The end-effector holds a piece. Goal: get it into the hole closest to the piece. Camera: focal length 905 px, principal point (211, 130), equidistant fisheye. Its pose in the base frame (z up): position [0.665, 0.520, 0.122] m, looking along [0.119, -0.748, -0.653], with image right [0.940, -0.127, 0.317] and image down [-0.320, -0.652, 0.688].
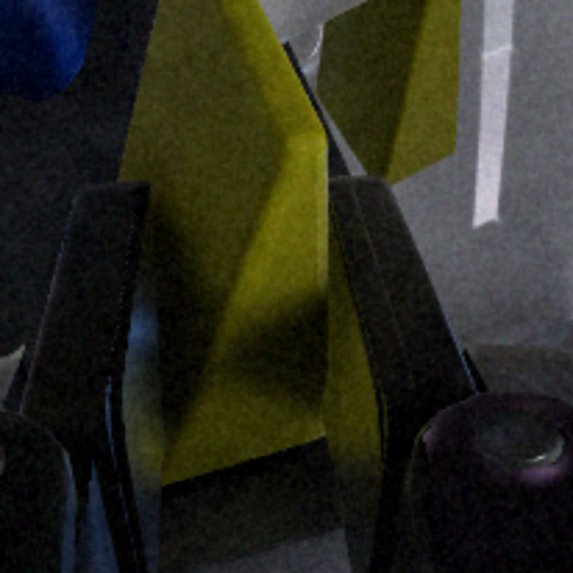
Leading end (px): (204, 349)
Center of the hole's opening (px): (185, 361)
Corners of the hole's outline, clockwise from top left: (73, 277), (238, 231), (316, 456), (123, 510)
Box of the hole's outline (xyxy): [73, 231, 316, 510]
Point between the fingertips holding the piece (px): (226, 269)
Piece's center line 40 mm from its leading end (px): (138, 102)
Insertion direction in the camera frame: [0.13, 0.65, 0.75]
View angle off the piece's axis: 30°
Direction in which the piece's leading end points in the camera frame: [0.13, 0.68, 0.73]
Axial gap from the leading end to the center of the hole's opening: 2 mm
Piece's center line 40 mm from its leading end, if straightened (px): (136, 114)
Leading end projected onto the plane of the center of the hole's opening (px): (206, 355)
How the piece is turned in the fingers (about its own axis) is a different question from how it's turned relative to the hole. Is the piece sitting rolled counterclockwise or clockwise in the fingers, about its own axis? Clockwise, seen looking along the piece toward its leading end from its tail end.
Counterclockwise
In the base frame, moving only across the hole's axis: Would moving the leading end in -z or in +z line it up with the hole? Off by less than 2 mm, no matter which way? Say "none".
none
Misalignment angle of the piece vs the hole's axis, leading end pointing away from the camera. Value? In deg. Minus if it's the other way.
-2
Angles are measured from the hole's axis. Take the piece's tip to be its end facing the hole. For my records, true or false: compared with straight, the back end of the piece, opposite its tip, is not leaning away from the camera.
False
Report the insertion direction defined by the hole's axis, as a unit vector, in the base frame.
[0.00, -1.00, 0.00]
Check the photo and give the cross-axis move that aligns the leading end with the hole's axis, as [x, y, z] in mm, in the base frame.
[-2.5, 0.0, -0.1]
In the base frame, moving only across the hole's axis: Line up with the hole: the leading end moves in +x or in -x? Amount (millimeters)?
-x, 3 mm
